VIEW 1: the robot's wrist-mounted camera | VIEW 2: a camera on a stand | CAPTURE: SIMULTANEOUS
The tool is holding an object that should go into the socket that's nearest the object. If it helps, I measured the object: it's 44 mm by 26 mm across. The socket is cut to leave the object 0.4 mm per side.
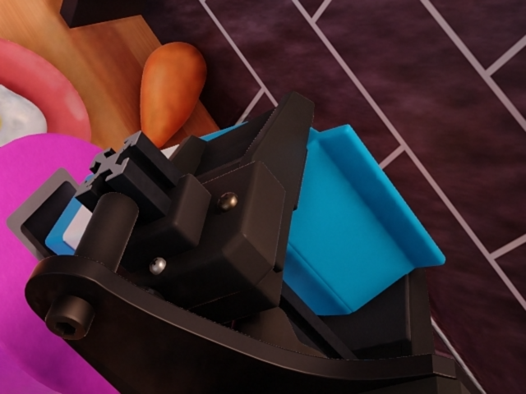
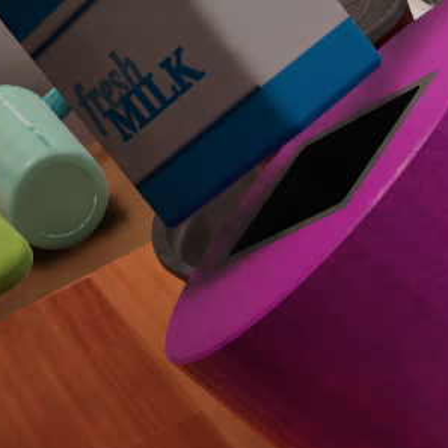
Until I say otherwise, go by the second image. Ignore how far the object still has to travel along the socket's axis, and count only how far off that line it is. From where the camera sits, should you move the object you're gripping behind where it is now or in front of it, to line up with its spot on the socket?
In front

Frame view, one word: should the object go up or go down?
up

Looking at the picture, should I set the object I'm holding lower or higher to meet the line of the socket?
higher

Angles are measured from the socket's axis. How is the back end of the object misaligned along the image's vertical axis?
Tilted up

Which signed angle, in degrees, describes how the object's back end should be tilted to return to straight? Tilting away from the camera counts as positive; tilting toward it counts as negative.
-10°

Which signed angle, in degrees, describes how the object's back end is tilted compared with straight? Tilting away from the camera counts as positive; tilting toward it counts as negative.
+10°
